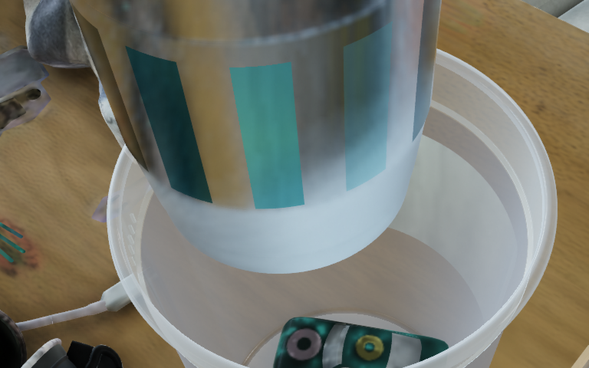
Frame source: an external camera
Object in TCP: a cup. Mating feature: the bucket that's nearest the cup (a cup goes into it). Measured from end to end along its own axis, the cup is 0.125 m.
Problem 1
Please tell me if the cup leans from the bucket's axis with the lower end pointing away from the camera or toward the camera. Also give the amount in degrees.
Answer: Toward, 0.8°

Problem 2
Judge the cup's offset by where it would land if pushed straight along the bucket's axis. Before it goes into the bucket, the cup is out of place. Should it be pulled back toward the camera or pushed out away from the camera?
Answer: Pulled back

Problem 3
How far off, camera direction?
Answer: 4 mm too far from the camera.

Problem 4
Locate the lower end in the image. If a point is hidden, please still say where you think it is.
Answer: (284, 172)

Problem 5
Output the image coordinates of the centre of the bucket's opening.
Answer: (328, 184)

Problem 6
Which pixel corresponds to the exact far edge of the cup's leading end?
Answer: (277, 83)

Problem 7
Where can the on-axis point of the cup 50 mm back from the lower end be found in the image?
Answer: (268, 32)

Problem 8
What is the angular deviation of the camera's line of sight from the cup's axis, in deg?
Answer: 38.7°

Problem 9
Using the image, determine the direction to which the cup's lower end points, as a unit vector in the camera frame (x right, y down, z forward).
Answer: [0.06, 0.61, 0.79]

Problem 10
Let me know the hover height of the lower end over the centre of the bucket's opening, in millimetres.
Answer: 2 mm

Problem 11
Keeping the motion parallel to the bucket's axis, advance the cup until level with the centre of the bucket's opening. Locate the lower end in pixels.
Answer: (284, 177)
